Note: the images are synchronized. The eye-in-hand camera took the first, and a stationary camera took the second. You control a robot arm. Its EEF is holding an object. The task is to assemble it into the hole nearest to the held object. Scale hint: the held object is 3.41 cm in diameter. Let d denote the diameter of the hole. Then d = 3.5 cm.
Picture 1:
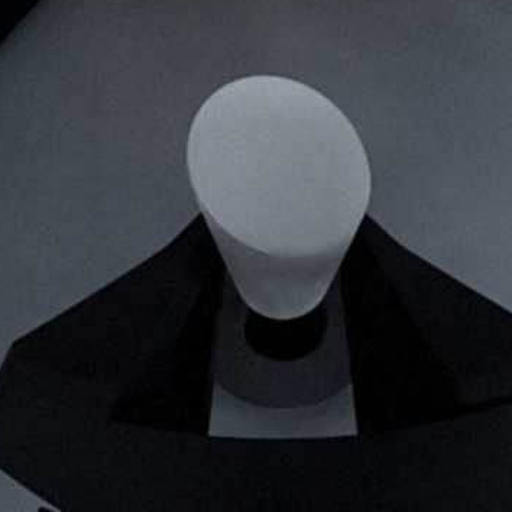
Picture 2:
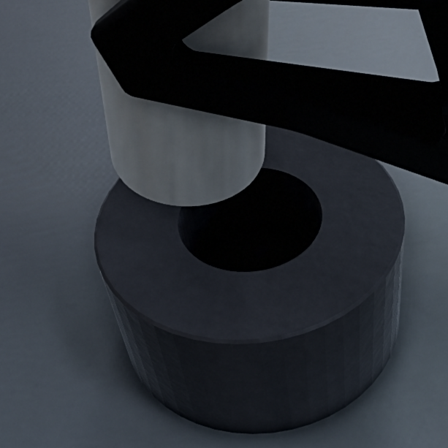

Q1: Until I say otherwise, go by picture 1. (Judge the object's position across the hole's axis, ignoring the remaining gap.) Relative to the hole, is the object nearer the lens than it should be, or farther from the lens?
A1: Farther

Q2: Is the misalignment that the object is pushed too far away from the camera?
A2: Yes

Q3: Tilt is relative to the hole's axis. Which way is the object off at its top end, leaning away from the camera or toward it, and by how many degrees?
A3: Toward the camera, 6°
